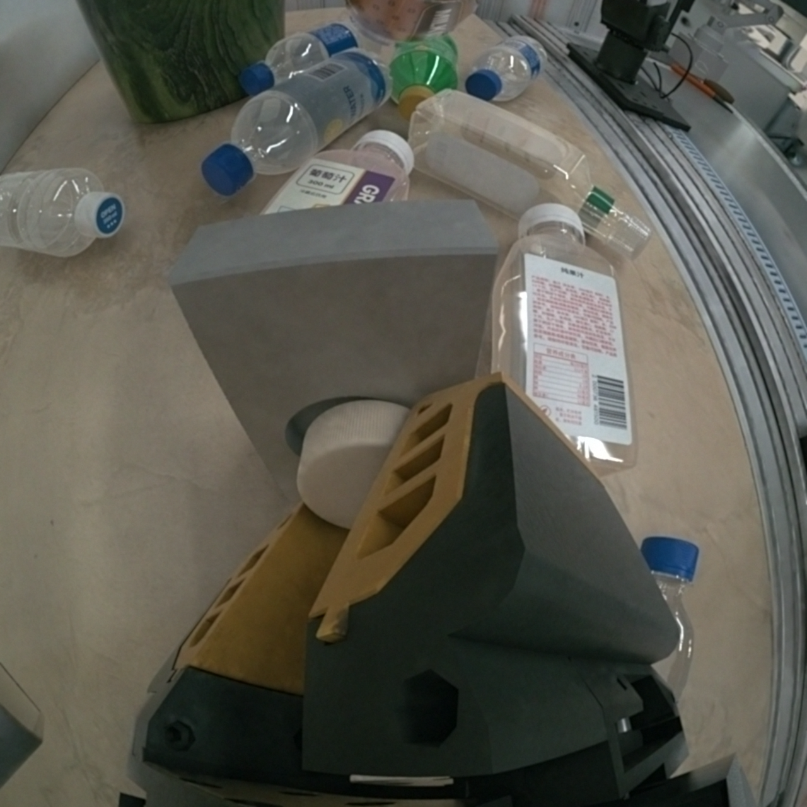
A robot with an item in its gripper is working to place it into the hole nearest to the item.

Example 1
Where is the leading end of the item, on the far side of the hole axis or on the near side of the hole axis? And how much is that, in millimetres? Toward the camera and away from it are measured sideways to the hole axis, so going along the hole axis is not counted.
0.5 mm to the far side
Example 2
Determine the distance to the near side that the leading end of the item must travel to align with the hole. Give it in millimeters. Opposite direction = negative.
+0.5
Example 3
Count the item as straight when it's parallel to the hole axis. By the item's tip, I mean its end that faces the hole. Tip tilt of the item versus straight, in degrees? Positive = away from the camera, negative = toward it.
+13°
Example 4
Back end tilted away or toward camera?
toward
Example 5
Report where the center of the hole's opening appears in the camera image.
(353, 438)
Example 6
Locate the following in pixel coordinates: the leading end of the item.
(372, 453)
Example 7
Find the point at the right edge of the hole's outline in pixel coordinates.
(421, 436)
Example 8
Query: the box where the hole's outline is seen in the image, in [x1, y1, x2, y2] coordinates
[284, 396, 421, 470]
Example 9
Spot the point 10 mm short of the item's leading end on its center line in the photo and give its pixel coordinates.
(370, 482)
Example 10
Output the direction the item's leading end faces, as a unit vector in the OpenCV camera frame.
[-0.01, -0.63, 0.77]
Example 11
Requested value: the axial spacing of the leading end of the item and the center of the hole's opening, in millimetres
4.4
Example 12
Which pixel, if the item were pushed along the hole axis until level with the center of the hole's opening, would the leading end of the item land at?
(371, 439)
